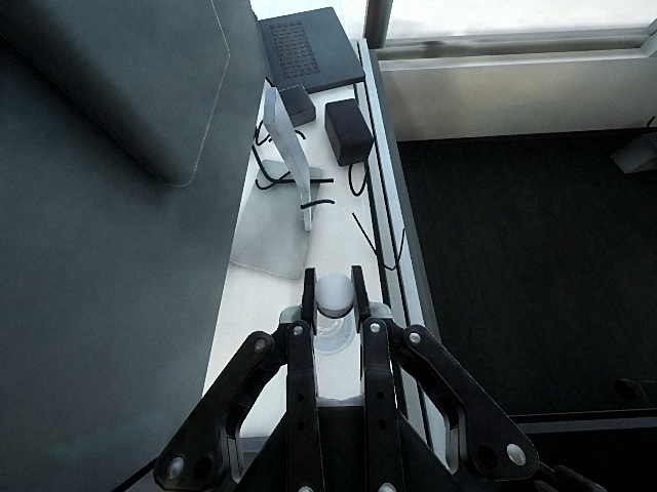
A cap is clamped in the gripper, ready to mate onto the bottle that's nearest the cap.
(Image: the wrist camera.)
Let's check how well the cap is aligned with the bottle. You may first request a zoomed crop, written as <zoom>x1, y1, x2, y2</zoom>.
<zoom>280, 240, 390, 350</zoom>
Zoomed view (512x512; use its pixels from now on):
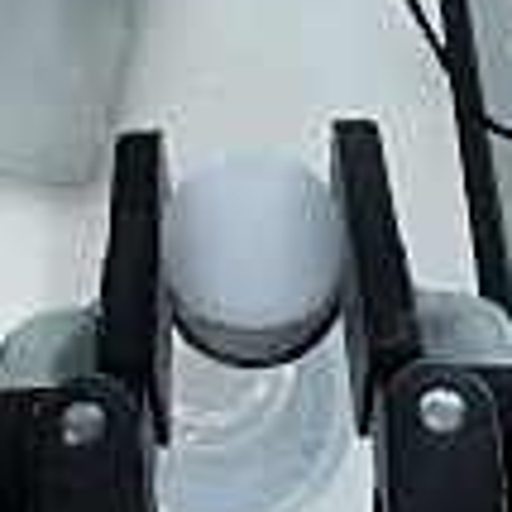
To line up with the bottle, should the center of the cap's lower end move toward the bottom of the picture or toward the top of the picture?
down
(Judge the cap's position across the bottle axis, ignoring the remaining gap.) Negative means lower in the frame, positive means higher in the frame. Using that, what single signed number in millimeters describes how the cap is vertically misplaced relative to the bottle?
+9.4 mm
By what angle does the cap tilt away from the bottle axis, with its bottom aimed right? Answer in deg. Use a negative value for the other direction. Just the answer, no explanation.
1
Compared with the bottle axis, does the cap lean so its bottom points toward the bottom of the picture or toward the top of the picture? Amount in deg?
down, 9°
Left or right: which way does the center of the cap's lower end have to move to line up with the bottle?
left
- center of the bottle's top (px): (209, 355)
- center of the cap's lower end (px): (252, 274)
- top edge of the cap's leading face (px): (251, 186)
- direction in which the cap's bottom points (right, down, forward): [0.03, 0.51, 0.86]
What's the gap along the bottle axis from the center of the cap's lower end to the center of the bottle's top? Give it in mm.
Can't tell exactly from nearly end-on: about 13 to 32 mm. A look from the side would settle it.
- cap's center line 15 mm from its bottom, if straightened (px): (255, 256)
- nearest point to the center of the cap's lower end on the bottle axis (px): (206, 341)
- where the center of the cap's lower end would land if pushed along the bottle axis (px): (249, 296)
